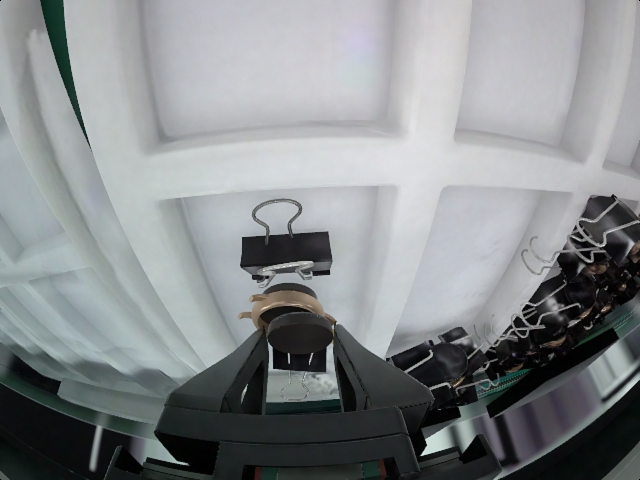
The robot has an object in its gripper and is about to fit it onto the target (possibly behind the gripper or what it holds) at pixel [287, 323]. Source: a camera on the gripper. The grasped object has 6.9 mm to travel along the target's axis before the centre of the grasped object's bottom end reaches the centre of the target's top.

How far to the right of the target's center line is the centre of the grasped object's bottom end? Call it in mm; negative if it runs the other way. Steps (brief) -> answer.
Leading end at [300, 329], target at [287, 323]
Gap along the axis ≈ 6.9 mm
Pushed straight on, it lands at [299, 318]
Its miss has a component of 11.9 px to the right
Scale that way ≈ 1.79 px/mm
Offset = 11.9 / 1.79 = 6.6 mm
Answer: +6.6
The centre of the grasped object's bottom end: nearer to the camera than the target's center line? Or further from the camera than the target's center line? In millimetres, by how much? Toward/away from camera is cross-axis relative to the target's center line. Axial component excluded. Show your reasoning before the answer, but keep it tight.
Leading end at [300, 329], target at [287, 323]
Gap along the axis ≈ 6.9 mm
Pushed straight on, it lands at [299, 318]
Its miss has a component of 5.0 px nearer to the camera
Scale that way ≈ 0.97 px/mm
Offset = 5.0 / 0.97 = 5.2 mm
Answer: nearer, 5.2 mm
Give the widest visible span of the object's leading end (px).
63 px
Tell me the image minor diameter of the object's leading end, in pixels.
32 px
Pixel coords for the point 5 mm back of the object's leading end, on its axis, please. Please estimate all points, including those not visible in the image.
[300, 337]
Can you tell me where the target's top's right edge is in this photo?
[322, 323]
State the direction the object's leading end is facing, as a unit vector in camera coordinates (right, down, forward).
[-0.07, -0.65, 0.76]
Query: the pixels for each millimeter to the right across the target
1.8
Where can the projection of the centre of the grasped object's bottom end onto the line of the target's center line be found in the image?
[287, 334]
